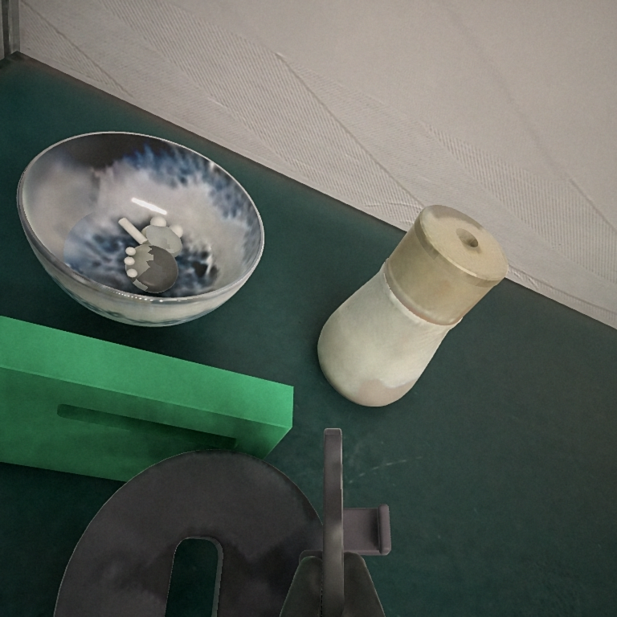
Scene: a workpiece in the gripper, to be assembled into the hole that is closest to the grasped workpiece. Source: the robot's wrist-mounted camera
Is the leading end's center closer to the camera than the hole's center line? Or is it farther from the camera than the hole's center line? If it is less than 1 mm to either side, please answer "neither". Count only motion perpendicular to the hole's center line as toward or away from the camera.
Farther
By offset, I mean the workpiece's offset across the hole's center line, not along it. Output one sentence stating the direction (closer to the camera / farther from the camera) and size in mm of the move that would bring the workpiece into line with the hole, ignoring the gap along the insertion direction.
Move it 2.6 mm closer to the camera.
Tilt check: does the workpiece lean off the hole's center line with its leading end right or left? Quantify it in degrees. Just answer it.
Left, 1°
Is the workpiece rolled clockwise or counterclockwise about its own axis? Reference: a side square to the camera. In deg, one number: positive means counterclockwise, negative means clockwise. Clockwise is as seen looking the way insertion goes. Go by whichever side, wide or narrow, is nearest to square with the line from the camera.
-15
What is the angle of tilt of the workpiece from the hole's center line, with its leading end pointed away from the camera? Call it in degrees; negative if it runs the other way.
-9
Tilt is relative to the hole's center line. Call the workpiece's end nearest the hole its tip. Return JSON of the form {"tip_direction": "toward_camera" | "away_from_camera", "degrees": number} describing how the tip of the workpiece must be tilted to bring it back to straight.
{"tip_direction": "away_from_camera", "degrees": 9}
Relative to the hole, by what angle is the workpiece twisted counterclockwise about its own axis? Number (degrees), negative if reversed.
-1
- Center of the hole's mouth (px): (152, 428)
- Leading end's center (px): (228, 451)
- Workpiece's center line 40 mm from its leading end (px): (213, 579)
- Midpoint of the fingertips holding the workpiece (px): (331, 570)
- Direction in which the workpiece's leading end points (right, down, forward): [0.02, -0.84, 0.55]
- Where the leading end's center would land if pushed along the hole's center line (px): (230, 441)
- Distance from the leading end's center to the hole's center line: 27.7 mm
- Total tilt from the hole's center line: 9°
